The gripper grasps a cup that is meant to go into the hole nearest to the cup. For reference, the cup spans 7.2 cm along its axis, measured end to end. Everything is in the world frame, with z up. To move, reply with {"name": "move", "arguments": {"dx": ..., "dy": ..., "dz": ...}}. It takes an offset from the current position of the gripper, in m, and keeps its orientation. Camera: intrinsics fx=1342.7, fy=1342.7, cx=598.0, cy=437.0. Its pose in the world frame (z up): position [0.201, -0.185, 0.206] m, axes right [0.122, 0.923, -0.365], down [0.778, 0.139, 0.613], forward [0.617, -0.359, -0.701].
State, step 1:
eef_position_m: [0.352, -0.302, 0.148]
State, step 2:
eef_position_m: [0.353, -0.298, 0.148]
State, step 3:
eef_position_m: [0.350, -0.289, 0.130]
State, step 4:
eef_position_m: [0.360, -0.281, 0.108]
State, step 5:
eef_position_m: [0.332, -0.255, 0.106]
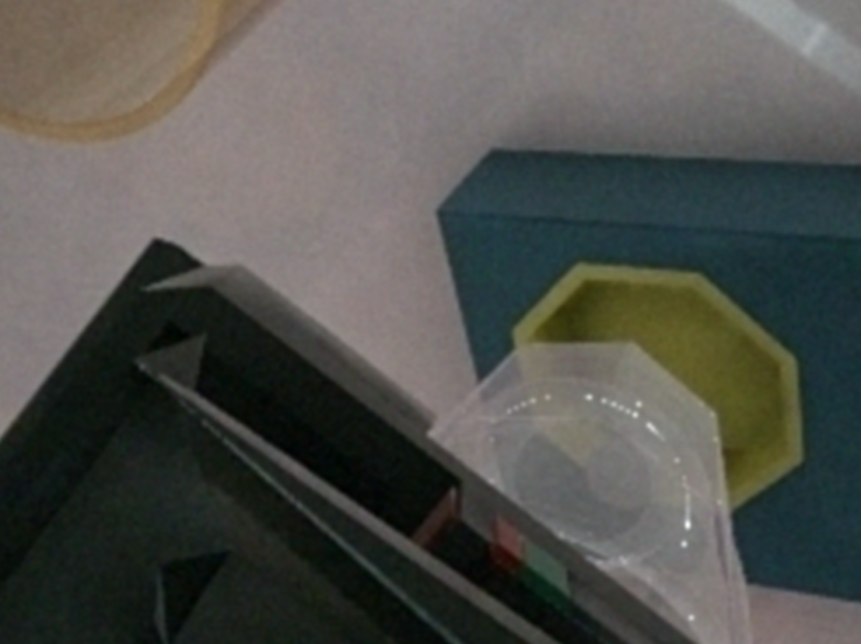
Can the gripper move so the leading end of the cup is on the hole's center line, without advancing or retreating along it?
{"name": "move", "arguments": {"dx": 0.004, "dy": 0.002, "dz": 0.000}}
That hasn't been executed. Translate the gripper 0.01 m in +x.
{"name": "move", "arguments": {"dx": 0.010, "dy": 0.000, "dz": 0.000}}
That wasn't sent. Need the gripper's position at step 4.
[0.360, -0.281, 0.108]
